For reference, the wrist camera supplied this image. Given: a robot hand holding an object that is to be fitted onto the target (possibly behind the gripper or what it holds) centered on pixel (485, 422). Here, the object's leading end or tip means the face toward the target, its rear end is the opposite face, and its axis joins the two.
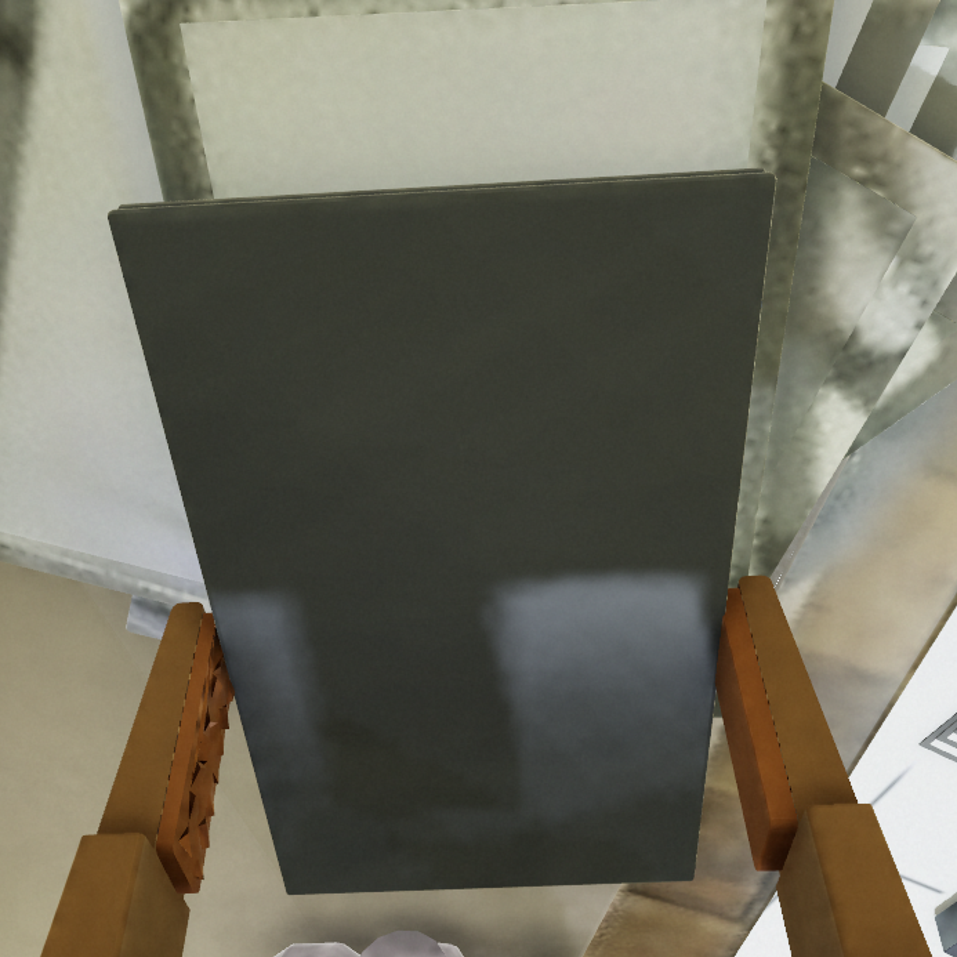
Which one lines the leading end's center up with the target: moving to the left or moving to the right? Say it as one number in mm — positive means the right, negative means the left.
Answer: -3.8
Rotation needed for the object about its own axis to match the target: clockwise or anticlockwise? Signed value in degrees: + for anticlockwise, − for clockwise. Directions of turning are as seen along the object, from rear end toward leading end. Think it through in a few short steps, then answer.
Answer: Across its leading end, its midline runs from (221, 623) to (721, 601)
Matched to the target, that would run from (222, 624) to (721, 600)
So it's rolled about 0°
Answer: 0
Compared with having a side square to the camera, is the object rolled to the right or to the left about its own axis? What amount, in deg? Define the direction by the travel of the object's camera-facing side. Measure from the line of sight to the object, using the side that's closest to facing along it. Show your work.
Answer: Across its leading end, its midline runs from (221, 623) to (721, 601)
Square to the camera, that would run from (219, 613) to (720, 612)
So it's rolled about 3° to the left
Answer: left, 3 degrees
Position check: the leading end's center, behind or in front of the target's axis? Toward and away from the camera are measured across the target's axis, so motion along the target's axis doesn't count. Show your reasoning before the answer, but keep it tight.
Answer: Leading end at (469, 612), target at (485, 422)
Gap along the axis ≈ 24.9 mm
Pushed straight on, it lands at (491, 511)
Its miss has a component of 85.2 px away from the viewer
Scale that way ≈ 5.72 px/mm
Offset = 85.2 / 5.72 = 14.9 mm
Answer: behind
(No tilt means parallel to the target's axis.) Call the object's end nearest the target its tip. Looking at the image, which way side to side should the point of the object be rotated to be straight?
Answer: Right
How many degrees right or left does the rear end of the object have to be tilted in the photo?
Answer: 8° left.
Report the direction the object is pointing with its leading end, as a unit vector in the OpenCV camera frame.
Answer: [0.00, -0.59, 0.81]
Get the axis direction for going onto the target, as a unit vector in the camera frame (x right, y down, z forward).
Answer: [0.13, -0.56, 0.82]
